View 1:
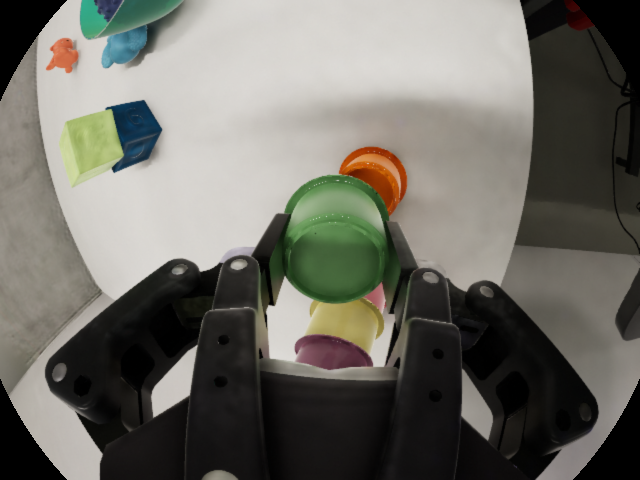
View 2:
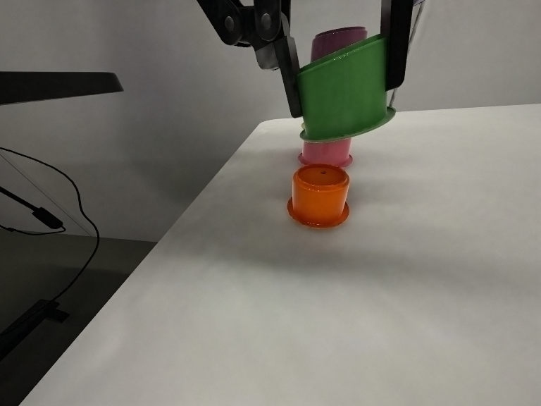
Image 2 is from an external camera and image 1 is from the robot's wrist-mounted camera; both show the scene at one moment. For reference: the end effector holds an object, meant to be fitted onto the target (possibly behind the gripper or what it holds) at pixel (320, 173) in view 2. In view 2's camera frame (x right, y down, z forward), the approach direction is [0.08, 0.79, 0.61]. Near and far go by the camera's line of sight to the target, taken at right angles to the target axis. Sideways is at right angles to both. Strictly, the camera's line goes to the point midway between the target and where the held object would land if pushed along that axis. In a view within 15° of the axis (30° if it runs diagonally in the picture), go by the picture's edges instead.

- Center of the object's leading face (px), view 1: [336, 225]
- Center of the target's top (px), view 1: [365, 195]
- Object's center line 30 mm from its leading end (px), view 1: [334, 258]
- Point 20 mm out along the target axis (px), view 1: [360, 207]
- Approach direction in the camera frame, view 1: [0.32, -0.49, 0.81]
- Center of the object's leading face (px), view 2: [342, 125]
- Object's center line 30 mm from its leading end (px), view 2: [337, 69]
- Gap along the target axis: 31.2 mm
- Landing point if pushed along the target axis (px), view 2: [334, 169]
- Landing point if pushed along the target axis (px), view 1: [349, 203]
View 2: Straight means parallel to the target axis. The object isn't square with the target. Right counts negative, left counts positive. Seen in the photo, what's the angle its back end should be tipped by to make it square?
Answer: -14°
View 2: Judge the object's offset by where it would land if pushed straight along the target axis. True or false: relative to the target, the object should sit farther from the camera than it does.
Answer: False
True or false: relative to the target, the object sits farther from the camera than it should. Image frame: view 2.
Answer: True
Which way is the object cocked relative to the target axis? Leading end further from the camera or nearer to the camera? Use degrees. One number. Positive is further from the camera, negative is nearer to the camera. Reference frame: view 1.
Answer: 7
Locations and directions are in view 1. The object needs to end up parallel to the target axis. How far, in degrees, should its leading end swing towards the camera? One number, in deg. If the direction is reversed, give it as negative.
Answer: 7
